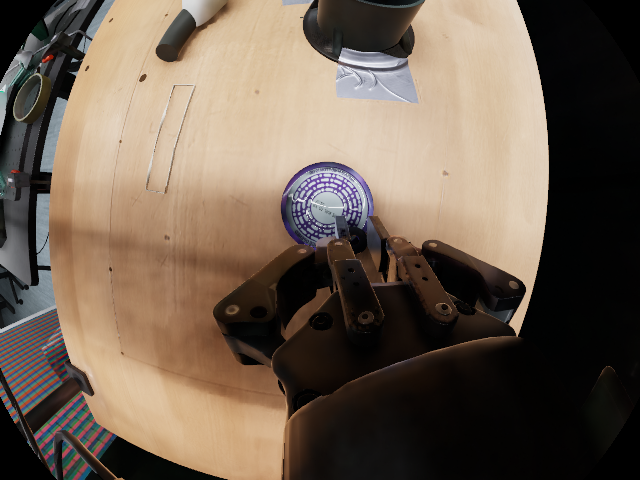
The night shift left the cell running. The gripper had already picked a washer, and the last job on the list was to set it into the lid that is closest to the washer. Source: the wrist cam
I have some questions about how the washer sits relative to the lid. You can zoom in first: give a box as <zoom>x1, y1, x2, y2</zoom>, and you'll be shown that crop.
<zoom>220, 120, 440, 340</zoom>
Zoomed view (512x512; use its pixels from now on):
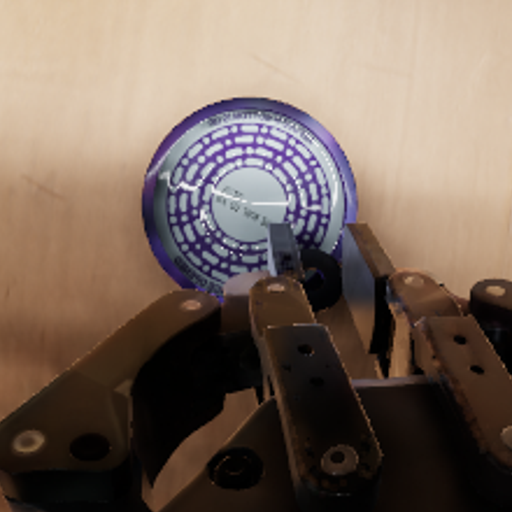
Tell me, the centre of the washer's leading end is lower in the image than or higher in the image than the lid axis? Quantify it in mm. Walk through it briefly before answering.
Leading end at (311, 281), lid at (250, 204)
Gap along the axis ≈ 5.0 mm
Pushed straight in, it lands at (309, 279)
Its miss has a component of 74.8 px down in the image
Scale that way ≈ 3.25 px/mm
Offset = 74.8 / 3.25 = 23.0 mm
=> 23.0 mm lower
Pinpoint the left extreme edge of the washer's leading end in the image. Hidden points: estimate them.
(279, 281)
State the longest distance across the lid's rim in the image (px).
194
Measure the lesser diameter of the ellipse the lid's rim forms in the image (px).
192
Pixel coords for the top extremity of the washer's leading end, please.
(310, 250)
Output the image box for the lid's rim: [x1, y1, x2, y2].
[153, 108, 346, 301]
